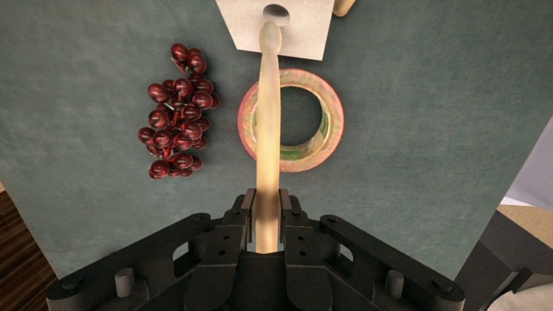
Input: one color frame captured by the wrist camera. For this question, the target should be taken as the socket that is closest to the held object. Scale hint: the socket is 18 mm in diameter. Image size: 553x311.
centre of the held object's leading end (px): (270, 20)
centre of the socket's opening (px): (276, 15)
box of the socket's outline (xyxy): [262, 3, 290, 26]
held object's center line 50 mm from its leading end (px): (269, 100)
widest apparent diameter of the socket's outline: 28 px
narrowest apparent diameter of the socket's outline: 21 px
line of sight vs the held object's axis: 66°
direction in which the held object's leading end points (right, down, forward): [0.02, -0.99, -0.17]
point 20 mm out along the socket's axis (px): (270, 44)
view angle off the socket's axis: 50°
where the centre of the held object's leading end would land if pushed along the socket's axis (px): (271, 14)

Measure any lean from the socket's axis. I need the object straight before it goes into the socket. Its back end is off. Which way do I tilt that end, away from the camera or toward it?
Toward the camera.

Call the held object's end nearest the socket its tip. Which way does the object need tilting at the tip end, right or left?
Right
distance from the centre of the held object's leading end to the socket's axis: 3 mm
